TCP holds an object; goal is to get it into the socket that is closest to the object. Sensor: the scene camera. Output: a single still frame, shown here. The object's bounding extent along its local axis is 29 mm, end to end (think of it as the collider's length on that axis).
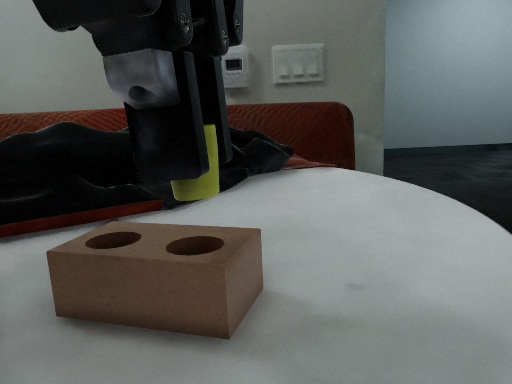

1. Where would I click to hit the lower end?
(197, 195)
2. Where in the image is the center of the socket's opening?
(195, 245)
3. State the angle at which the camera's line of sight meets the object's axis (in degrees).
79 degrees
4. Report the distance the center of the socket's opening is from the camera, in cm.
15.0 cm
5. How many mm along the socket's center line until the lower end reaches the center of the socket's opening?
16.4 mm
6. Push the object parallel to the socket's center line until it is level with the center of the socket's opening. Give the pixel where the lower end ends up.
(200, 240)
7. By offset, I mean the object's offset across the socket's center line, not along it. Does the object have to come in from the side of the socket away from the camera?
Yes
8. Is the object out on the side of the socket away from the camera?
Yes
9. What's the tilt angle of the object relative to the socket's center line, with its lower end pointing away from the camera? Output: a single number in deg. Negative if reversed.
-1
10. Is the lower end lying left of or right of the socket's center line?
right
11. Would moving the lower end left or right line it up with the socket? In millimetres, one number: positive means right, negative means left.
-1.9
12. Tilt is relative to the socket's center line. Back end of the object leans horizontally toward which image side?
Left
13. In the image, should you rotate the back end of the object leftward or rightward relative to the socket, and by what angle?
Rightward, 3°
